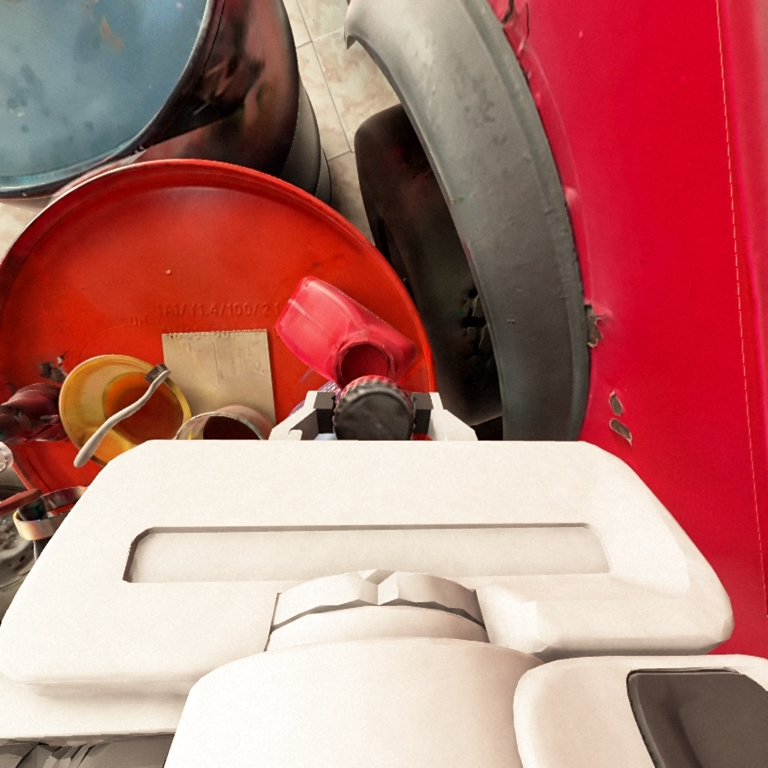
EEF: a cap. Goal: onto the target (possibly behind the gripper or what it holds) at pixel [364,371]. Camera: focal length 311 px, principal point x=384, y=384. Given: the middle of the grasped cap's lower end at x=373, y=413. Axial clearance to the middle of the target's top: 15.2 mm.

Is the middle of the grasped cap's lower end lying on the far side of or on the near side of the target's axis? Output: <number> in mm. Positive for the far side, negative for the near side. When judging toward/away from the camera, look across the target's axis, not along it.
+21.5
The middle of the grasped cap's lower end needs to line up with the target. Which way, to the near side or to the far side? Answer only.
near side
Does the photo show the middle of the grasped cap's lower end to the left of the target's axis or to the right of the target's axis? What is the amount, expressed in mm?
right, 5.6 mm
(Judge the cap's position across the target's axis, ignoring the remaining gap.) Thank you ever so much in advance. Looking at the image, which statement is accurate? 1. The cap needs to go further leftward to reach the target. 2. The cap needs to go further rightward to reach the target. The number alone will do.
1
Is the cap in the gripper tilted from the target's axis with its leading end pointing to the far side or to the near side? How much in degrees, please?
far side, 7.8 degrees
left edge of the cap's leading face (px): x=335, y=413
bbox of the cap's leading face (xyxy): [335, 375, 410, 449]
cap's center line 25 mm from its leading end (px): x=373, y=423
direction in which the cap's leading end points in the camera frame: [-0.04, -0.12, 0.99]
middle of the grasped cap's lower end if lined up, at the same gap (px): x=363, y=377
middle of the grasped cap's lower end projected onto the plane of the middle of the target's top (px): x=373, y=404
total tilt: 7.8 degrees
